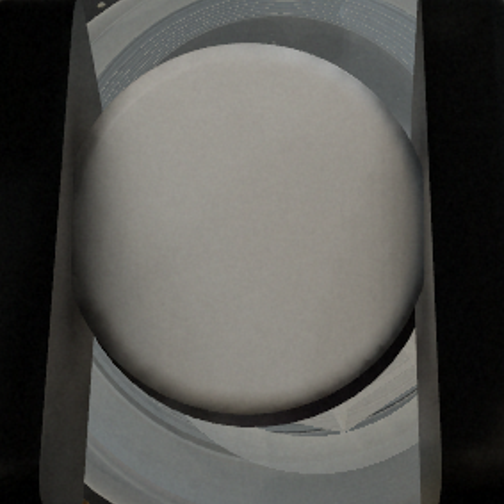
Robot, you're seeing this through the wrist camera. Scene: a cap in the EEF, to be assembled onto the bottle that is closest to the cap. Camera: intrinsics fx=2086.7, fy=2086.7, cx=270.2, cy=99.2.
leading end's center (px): (252, 243)
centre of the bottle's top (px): (317, 294)
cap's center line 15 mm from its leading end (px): (246, 226)
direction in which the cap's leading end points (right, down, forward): [0.02, 0.15, 0.99]
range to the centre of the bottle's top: 16.2 cm
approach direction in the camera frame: [-0.01, 0.01, 1.00]
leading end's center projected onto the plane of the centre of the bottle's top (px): (252, 241)

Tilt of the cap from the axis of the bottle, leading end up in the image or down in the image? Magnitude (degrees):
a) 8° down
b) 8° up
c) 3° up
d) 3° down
a

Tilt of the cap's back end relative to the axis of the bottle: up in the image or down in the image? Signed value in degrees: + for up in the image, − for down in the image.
8

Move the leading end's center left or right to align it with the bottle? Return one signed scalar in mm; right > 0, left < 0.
5.0

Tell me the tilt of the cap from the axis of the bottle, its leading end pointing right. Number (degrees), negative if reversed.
2

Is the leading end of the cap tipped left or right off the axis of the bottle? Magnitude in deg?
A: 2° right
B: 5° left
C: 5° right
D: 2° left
A

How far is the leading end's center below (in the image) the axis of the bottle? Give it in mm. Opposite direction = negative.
-4.1
